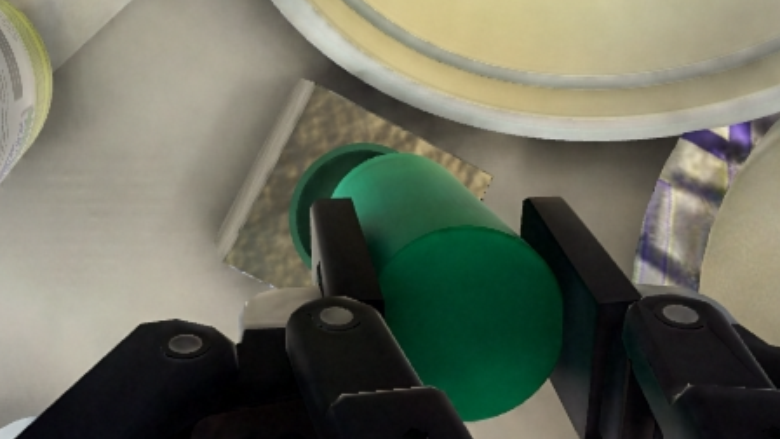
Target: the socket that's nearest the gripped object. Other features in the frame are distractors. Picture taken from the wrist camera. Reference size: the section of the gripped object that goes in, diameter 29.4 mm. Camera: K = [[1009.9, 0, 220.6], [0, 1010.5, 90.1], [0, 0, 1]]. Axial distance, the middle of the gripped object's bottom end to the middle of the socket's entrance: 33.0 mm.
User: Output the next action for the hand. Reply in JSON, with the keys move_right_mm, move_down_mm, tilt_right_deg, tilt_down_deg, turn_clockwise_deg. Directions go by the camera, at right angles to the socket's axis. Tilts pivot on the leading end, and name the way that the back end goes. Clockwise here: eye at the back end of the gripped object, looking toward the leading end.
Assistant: {"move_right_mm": 0.3, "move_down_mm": 4.6, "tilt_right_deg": 6, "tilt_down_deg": -3, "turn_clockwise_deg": 0}
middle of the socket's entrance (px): [362, 216]
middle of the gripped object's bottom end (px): [398, 223]
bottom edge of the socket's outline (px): [361, 282]
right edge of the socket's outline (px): [427, 215]
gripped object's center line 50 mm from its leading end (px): [452, 305]
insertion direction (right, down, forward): [-0.09, -0.06, 0.99]
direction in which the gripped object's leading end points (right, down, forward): [0.01, -0.12, 0.99]
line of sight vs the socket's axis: 17 deg
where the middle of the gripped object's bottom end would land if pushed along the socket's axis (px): [361, 197]
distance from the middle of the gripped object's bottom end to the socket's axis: 5 mm
